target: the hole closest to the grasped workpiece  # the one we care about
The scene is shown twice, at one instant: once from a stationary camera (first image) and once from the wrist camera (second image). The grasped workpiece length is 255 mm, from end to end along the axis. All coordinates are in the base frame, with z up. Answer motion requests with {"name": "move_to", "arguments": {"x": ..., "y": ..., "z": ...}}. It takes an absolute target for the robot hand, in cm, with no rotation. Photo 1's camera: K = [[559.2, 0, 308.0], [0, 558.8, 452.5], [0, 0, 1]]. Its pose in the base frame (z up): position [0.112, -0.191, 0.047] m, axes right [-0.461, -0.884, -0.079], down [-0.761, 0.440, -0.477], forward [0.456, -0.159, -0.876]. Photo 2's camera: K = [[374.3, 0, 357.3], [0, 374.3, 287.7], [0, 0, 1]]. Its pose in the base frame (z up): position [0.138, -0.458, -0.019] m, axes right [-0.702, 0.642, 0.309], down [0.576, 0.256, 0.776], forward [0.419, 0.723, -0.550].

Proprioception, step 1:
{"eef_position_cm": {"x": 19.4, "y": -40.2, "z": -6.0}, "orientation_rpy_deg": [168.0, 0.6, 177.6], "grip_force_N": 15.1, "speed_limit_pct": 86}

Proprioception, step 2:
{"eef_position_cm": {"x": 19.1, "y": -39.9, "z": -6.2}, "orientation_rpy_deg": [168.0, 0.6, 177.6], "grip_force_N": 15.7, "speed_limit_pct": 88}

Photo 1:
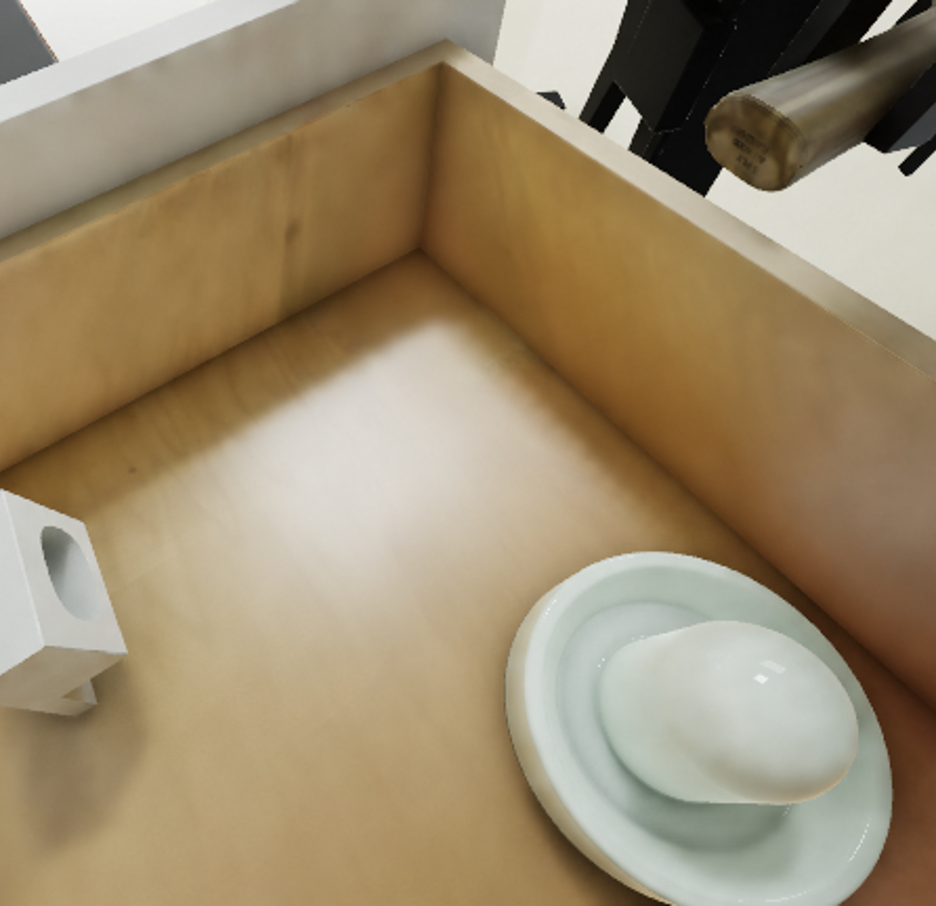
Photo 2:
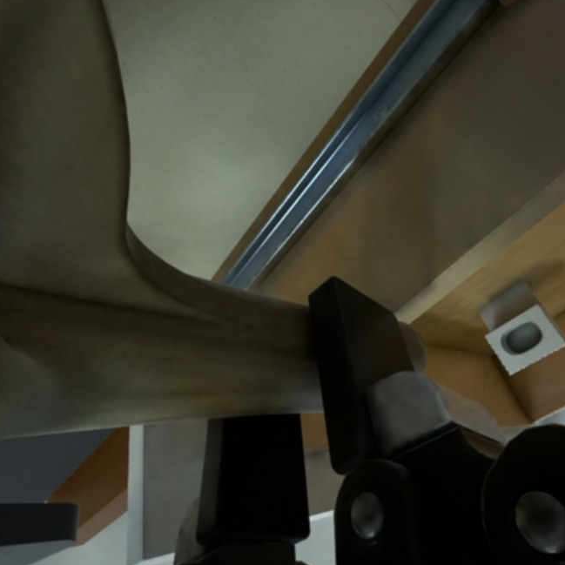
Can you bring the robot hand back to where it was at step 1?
{"name": "move_to", "arguments": {"x": 19.4, "y": -40.2, "z": -6.0}}
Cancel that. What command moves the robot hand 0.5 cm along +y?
{"name": "move_to", "arguments": {"x": 19.1, "y": -39.4, "z": -6.2}}
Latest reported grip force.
15.7 N
